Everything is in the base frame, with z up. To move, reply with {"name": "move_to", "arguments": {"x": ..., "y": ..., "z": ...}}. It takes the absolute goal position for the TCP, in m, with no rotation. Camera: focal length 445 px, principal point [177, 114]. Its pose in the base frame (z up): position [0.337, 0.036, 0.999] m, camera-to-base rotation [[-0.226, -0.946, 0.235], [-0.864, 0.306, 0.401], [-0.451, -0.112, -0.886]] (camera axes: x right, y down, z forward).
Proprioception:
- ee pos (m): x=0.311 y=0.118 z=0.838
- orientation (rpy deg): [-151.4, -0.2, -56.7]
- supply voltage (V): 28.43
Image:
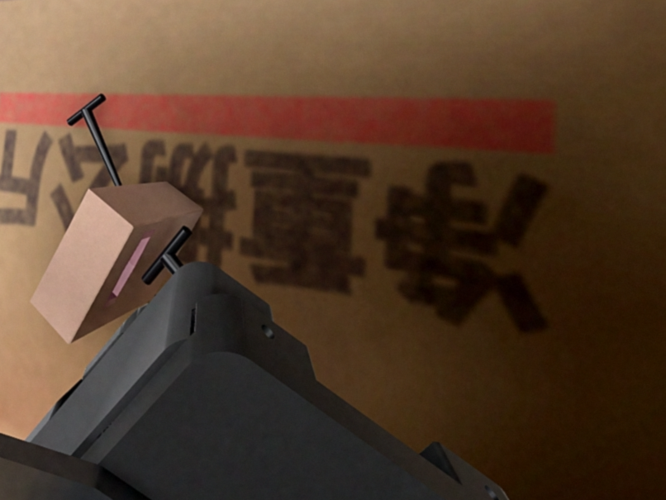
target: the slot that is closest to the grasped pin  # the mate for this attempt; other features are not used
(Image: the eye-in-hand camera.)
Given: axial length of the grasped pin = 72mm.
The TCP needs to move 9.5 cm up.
{"name": "move_to", "arguments": {"x": 0.311, "y": 0.118, "z": 0.933}}
